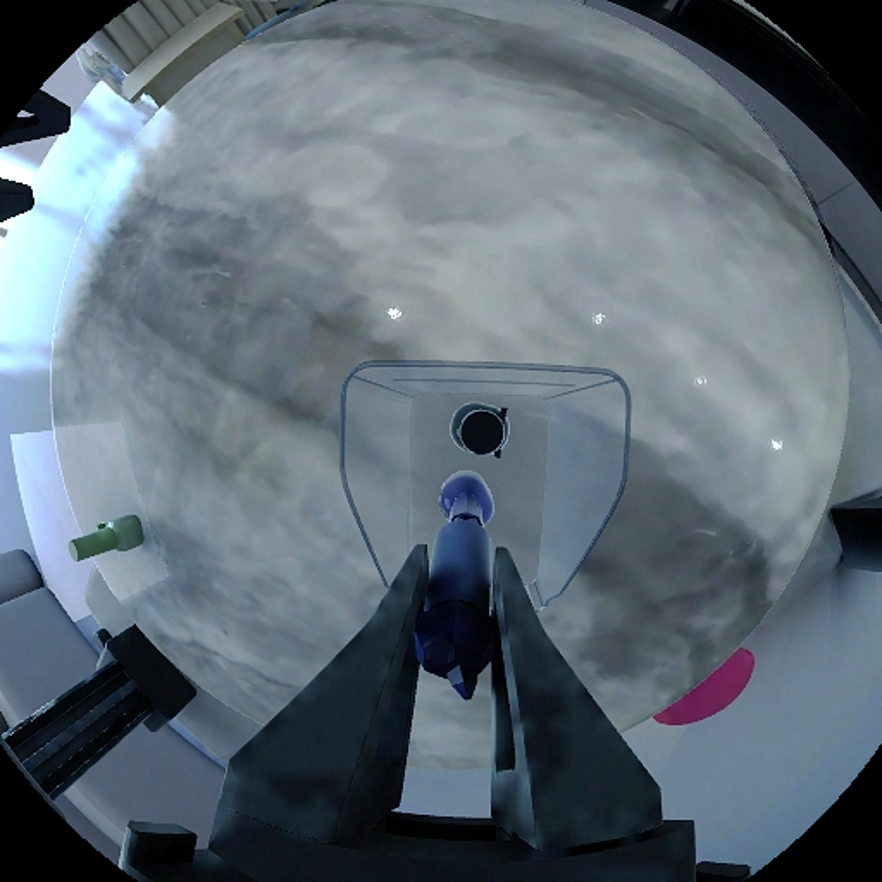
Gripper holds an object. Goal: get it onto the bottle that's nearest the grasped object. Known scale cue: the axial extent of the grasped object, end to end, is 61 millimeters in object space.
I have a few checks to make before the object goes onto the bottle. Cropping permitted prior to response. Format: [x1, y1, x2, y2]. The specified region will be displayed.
[330, 450, 540, 660]
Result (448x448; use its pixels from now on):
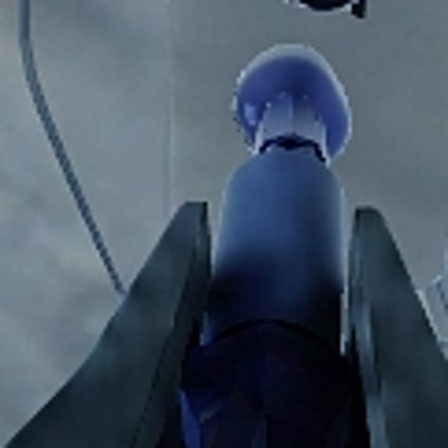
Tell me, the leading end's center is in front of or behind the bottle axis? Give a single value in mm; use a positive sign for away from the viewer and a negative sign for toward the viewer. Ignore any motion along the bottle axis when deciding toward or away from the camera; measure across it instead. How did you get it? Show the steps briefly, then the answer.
Leading end at [284, 200], bottle at [289, 169]
Gap along the axis ≈ 27.9 mm
Pushed straight on, it lands at [288, 155]
Its miss has a component of 13.7 px toward the viewer
Scale that way ≈ 4.63 px/mm
Offset = 13.7 / 4.63 = 3.0 mm
So: -3.0
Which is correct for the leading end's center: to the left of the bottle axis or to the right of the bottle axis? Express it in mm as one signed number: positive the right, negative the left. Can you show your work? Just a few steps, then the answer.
Leading end at [284, 200], bottle at [289, 169]
Gap along the axis ≈ 27.9 mm
Pushed straight on, it lands at [288, 155]
Its miss has a component of 2.5 px to the left
Scale that way ≈ 4.91 px/mm
Offset = 2.5 / 4.91 = 0.5 mm
So: -0.5
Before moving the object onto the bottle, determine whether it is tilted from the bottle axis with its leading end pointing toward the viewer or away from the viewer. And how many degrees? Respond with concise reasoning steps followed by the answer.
Leading end at [284, 200]
50 mm back along its center line: [264, 424]
If it were straight, that would be at [269, 346]
The difference has a component of 84.5 px away from the viewer
At about 7.0 px/mm, that's 84.5 / 7.0 = 12.1 mm
Its back end leans asin(12.1 / 50) = 14° that way, so its leading end points toward the viewer
So: 14° toward
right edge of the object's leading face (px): [345, 204]
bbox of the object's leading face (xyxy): [224, 149, 344, 248]
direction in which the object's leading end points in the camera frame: [0.10, -0.30, 0.95]
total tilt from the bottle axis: 14°
